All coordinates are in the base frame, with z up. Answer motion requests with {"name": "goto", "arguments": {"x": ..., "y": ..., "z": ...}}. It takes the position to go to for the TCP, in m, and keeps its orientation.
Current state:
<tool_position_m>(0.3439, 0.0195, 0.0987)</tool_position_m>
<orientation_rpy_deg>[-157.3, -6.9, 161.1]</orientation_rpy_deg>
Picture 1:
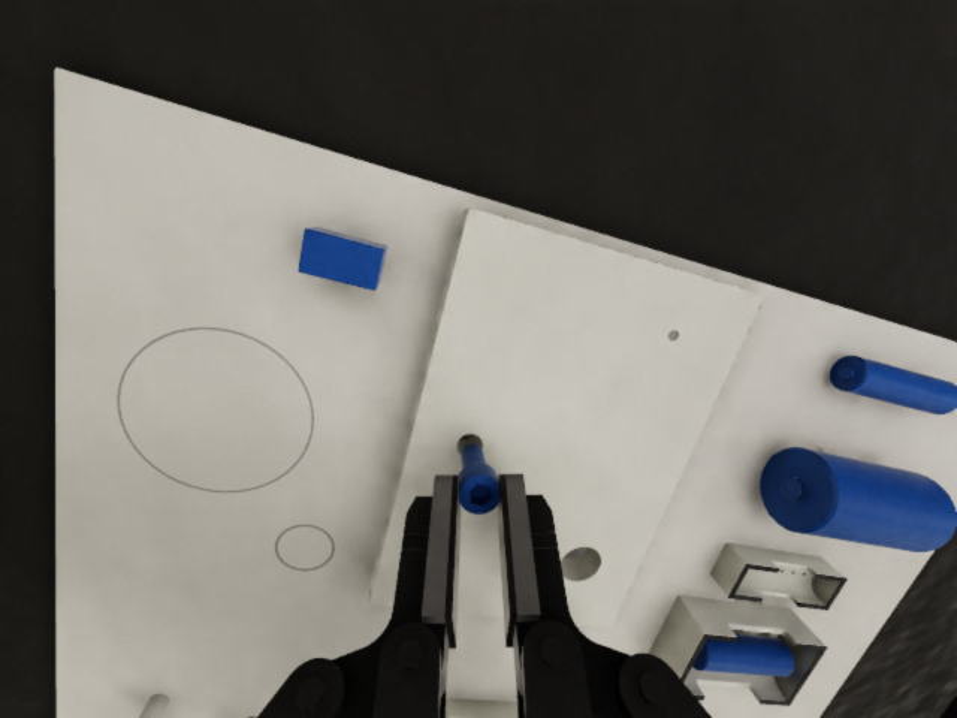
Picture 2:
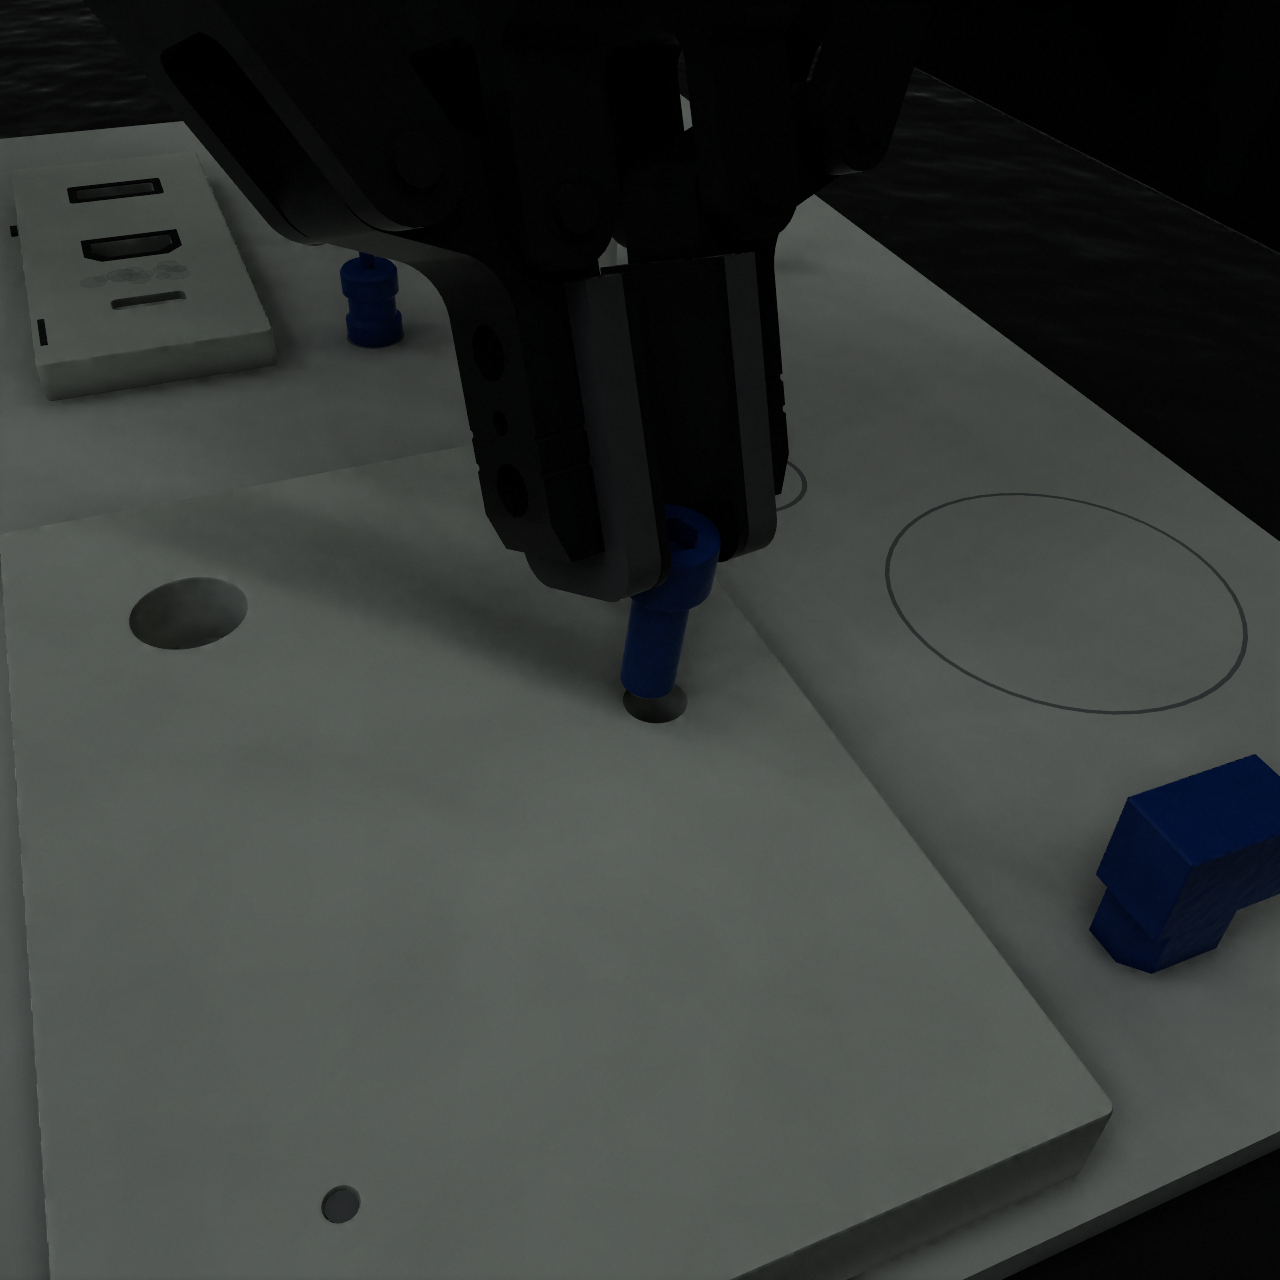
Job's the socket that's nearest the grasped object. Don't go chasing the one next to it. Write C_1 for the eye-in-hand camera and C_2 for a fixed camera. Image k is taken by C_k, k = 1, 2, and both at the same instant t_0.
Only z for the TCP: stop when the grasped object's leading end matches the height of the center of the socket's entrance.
{"name": "goto", "arguments": {"x": 0.3439, "y": 0.0195, "z": 0.0959}}
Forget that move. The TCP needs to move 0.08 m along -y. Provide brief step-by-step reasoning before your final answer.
Now at (0.3439, 0.0195, 0.0987)
Move by (0.0000, -0.0800, 0.0000)
x: 0.3439 + 0.0000 = 0.3439
y: 0.0195 - 0.0800 = -0.0605
z: 0.0987 + 0.0000 = 0.0987
So: {"name": "goto", "arguments": {"x": 0.3439, "y": -0.0605, "z": 0.0987}}
